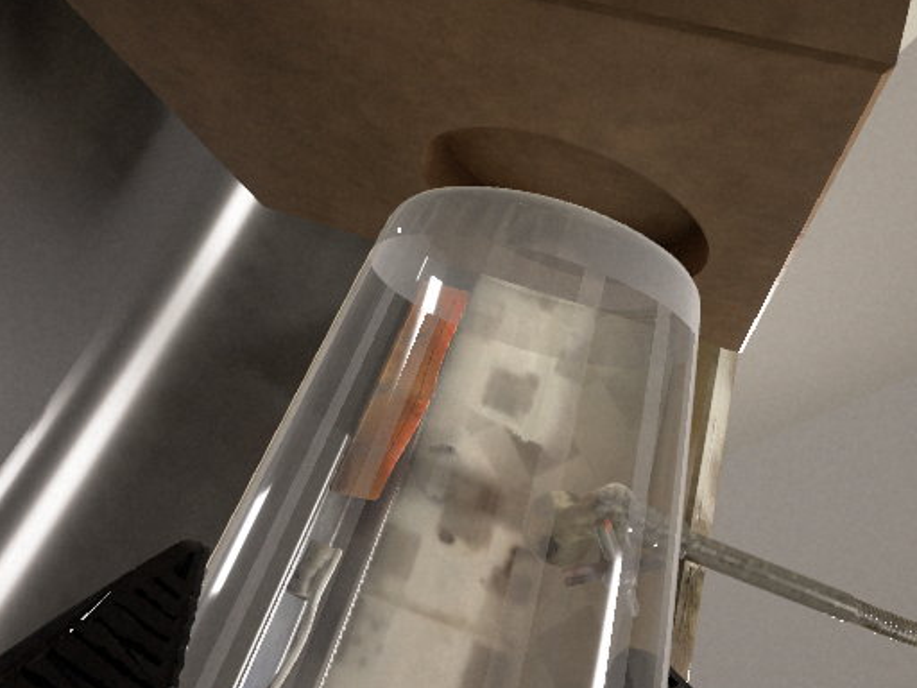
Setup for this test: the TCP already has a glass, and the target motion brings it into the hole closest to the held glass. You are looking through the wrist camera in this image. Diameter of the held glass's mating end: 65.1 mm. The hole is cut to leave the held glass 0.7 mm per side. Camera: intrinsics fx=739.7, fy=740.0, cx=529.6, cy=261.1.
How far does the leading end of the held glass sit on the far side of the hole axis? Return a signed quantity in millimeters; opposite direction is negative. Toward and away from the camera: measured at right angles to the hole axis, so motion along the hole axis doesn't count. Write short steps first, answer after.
Leading end at (545,257), hole at (560,217)
Gap along the axis ≈ 14.4 mm
Pushed straight in, it lands at (569,196)
Its miss has a component of 23.0 px towards the camera
Scale that way ≈ 1.94 px/mm
Offset = 23.0 / 1.94 = 11.9 mm
Answer: -11.9

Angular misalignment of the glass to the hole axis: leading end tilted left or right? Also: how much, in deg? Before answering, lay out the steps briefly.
Leading end at (545,257)
50 mm back along its center line: (471,510)
If it were straight, that would be at (450,502)
The difference has a component of 22.0 px right
At about 5.63 px/mm, that's 22.0 / 5.63 = 3.9 mm
Its back end leans asin(3.9 / 50) = 4° that way, so its leading end points left
Answer: 4° left
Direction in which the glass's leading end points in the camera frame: [0.27, -0.90, 0.34]
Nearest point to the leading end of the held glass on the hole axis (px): (537,274)
